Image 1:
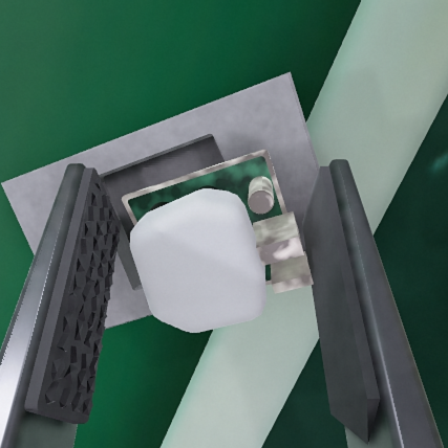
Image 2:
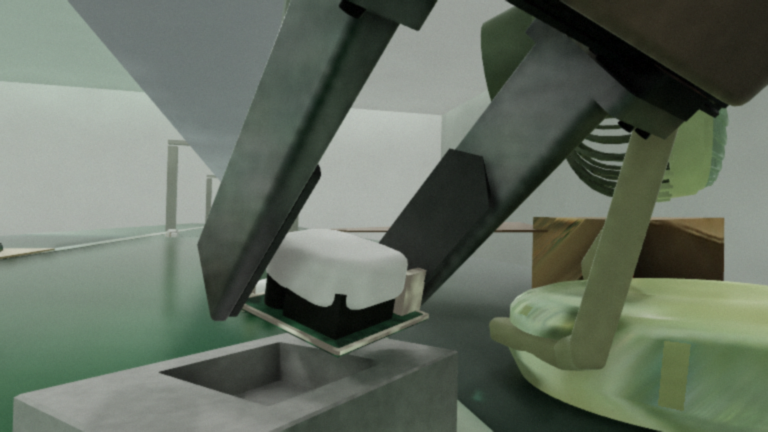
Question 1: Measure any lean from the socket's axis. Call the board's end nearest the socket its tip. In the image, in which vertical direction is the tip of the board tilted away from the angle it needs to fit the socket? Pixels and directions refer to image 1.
Up

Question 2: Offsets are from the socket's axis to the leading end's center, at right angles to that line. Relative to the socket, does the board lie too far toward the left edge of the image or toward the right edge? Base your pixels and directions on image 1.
It lies too far toward the right edge.

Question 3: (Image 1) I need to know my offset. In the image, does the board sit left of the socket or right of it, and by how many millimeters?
Right of it, 16.0 mm

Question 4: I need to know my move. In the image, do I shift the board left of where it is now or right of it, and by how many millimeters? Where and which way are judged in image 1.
Left of it, 16.0 mm

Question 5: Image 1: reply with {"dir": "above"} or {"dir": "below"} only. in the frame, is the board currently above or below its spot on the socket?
{"dir": "below"}

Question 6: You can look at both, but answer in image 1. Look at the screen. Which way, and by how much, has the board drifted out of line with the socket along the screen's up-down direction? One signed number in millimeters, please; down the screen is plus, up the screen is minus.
+2.7 mm

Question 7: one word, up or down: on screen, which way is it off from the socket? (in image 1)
down

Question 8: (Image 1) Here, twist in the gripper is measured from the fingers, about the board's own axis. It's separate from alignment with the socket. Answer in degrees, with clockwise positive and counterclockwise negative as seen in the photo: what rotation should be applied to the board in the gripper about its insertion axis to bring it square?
+19°

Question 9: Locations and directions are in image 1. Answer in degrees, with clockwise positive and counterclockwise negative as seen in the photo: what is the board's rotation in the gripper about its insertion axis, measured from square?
-19°

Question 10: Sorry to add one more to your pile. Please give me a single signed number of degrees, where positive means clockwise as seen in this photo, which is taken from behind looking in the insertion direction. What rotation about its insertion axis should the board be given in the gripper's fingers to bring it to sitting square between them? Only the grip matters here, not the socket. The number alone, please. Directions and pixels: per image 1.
19
